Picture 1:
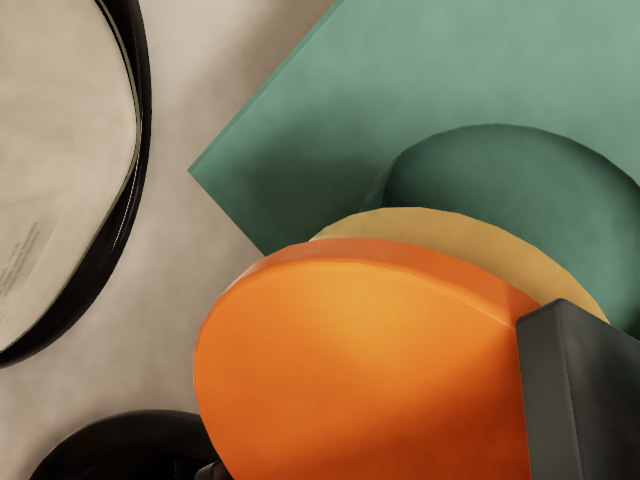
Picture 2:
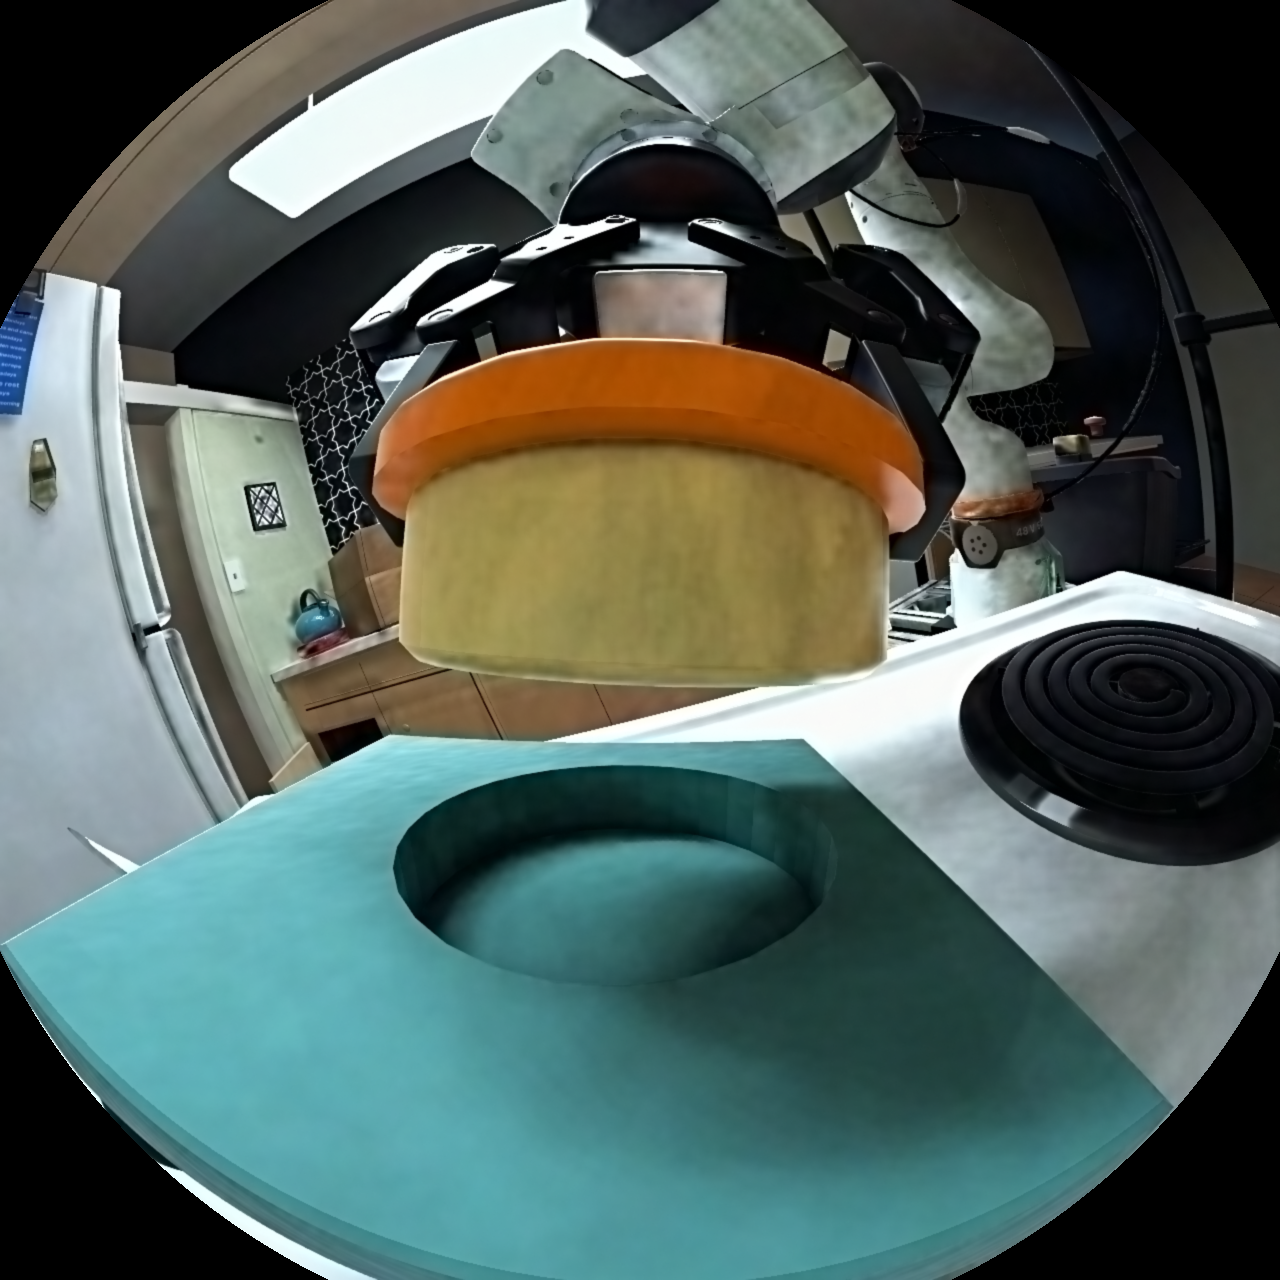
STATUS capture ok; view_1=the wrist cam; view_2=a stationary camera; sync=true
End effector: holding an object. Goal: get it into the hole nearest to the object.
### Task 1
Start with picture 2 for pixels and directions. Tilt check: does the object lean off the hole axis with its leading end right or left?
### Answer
Left

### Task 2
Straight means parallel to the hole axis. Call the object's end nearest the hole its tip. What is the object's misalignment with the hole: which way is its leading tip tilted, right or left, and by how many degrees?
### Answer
Left, 3 degrees

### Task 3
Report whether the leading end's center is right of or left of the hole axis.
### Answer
Right

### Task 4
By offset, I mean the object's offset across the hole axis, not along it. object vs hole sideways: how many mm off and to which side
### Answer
4.8 mm, right

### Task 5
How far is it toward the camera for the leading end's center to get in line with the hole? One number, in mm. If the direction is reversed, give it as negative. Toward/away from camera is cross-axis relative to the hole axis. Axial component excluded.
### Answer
-1.8

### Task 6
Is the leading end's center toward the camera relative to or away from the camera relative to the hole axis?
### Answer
Toward

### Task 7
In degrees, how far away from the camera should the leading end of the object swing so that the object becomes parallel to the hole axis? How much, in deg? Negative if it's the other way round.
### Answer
2

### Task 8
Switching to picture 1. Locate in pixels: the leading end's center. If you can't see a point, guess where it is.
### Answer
(441, 359)

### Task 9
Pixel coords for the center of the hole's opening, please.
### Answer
(503, 279)

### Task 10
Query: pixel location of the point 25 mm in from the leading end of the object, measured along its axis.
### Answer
(394, 451)

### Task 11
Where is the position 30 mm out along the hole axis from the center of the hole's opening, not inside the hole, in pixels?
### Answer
(463, 357)

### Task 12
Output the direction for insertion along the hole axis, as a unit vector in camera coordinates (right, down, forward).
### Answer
[0.44, -0.45, 0.78]

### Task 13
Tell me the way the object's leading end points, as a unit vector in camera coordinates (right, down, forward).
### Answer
[0.44, -0.50, 0.75]

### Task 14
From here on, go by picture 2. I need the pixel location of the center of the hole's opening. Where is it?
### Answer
(614, 834)

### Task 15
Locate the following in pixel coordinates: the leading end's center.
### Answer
(642, 658)

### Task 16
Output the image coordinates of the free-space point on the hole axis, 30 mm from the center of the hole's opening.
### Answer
(609, 651)

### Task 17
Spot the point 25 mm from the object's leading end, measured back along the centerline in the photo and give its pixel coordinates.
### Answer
(648, 491)

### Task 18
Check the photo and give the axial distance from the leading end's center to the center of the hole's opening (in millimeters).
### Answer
29.0 mm

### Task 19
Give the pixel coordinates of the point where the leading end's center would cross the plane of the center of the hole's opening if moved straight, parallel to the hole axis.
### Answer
(644, 838)

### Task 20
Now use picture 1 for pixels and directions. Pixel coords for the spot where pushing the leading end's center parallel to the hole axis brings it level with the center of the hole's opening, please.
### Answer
(482, 284)
